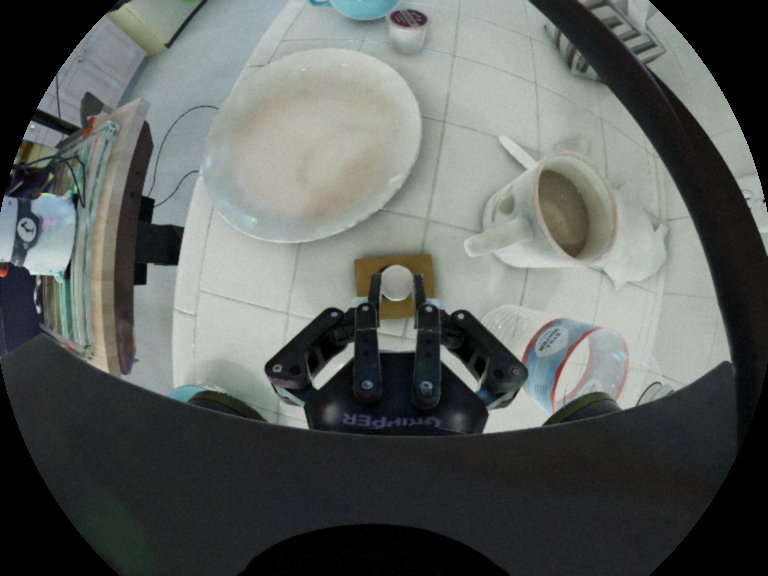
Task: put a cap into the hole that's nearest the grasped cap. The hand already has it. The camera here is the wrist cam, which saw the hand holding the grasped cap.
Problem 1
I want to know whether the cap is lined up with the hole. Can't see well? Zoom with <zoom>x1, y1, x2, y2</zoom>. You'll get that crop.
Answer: <zoom>350, 230, 450, 330</zoom>
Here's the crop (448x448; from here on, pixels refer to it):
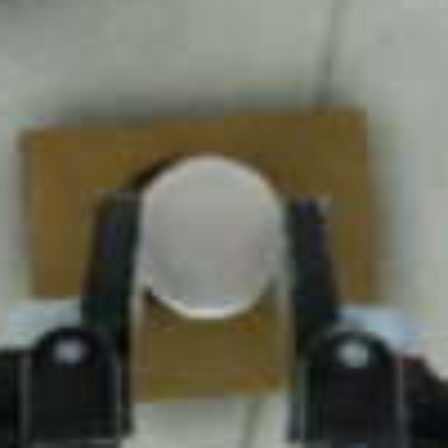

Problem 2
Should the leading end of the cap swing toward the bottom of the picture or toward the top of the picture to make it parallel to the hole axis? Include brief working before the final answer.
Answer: Leading end at (207, 241)
10 mm back along its center line: (209, 235)
If it were straight, that would be at (210, 243)
The difference has a component of 8.0 px toward the top of the picture
At about 6.15 px/mm, that's 8.0 / 6.15 = 1.3 mm
Its tail end leans asin(1.3 / 10) = 7° that way, so its leading end points toward the bottom of the picture
=> up

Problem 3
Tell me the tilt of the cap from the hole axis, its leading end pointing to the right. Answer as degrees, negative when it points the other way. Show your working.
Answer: Leading end at (207, 241)
10 mm back along its center line: (209, 235)
If it were straight, that would be at (210, 243)
The difference has a component of 1.5 px to the left
At about 6.14 px/mm, that's 1.5 / 6.14 = 0.2 mm
Its tail end leans asin(0.2 / 10) = 1° that way, so its leading end points to the right
=> 1

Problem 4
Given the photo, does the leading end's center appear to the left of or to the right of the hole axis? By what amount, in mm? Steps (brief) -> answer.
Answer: Leading end at (207, 241), hole at (189, 234)
Gap along the axis ≈ 26.9 mm
Pushed straight in, it lands at (200, 237)
Its miss has a component of 11.5 px to the right
Scale that way ≈ 5.18 px/mm
Offset = 11.5 / 5.18 = 2.2 mm
=> right, 2.2 mm
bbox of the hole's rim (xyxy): [110, 155, 268, 313]
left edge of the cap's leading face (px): (131, 241)
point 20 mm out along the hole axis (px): (193, 237)
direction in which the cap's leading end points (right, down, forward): [0.02, 0.08, 1.00]
